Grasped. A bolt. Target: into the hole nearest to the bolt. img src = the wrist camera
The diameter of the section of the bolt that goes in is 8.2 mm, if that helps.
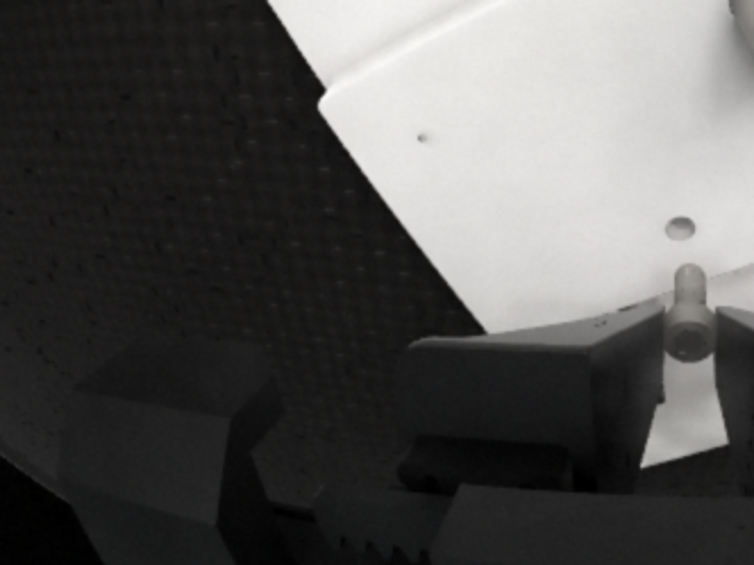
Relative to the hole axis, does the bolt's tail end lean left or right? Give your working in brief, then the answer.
Leading end at (690, 276)
20 mm back along its center line: (689, 321)
If it were straight, that would be at (698, 329)
The difference has a component of 7.5 px left
At about 4.11 px/mm, that's 7.5 / 4.11 = 1.8 mm
Its tail end leans asin(1.8 / 20) = 5° that way, so its leading end points right
Answer: left
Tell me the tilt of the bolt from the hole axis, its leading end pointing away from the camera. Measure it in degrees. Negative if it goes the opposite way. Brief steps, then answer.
If it were straight, the bolt would be seen about 41° from end-on
It's seen about 33° from end-on
Its tail end leans 41 - 33 = 8° closer to the camera, so its leading end points farther from the camera
Answer: 8
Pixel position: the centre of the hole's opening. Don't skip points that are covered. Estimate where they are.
(680, 229)
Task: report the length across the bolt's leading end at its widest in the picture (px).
31 px
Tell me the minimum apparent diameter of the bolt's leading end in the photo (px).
25 px
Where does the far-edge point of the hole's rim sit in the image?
(682, 241)
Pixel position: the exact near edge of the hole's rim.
(678, 217)
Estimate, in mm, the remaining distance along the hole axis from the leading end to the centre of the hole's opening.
23.3 mm
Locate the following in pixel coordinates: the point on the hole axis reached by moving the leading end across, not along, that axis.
(688, 281)
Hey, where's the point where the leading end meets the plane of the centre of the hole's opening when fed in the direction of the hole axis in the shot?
(681, 224)
